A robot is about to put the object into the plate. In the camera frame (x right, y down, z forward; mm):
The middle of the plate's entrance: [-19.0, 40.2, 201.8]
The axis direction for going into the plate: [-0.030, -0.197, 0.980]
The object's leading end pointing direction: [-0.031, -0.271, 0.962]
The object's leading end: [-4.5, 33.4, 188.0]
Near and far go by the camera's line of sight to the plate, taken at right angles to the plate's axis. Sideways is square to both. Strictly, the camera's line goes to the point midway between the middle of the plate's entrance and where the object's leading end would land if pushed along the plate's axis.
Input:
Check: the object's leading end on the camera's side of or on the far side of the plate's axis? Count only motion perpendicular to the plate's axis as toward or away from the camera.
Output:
Camera's side
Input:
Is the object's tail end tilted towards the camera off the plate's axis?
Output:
No
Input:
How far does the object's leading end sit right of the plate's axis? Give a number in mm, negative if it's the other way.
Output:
+13.3
